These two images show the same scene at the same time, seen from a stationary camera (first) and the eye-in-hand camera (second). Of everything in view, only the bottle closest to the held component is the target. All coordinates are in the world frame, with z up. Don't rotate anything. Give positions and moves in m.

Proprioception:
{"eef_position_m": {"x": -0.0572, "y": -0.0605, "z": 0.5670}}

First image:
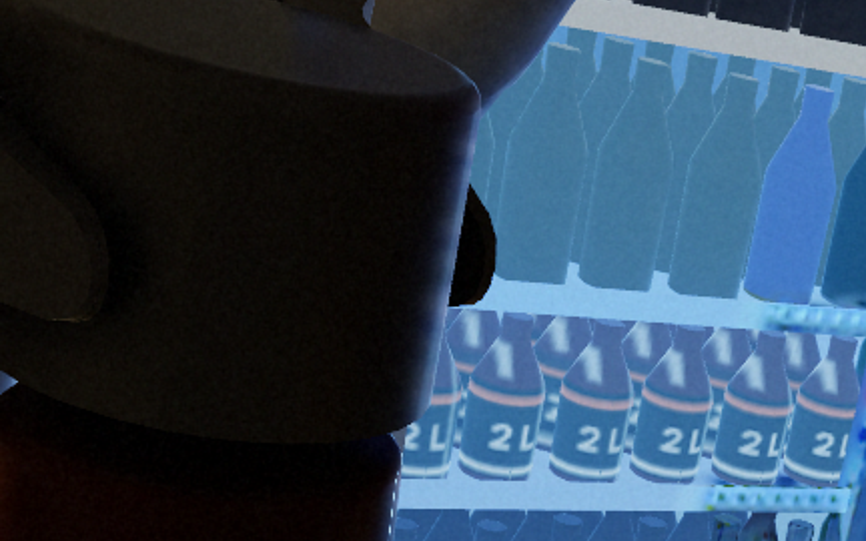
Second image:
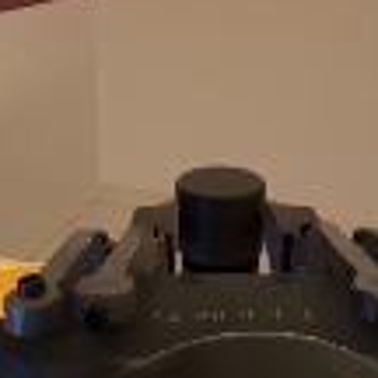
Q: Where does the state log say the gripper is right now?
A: {"x": -0.0572, "y": -0.0605, "z": 0.5670}

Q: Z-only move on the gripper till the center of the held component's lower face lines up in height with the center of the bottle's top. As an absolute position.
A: {"x": -0.0572, "y": -0.0605, "z": 0.5622}
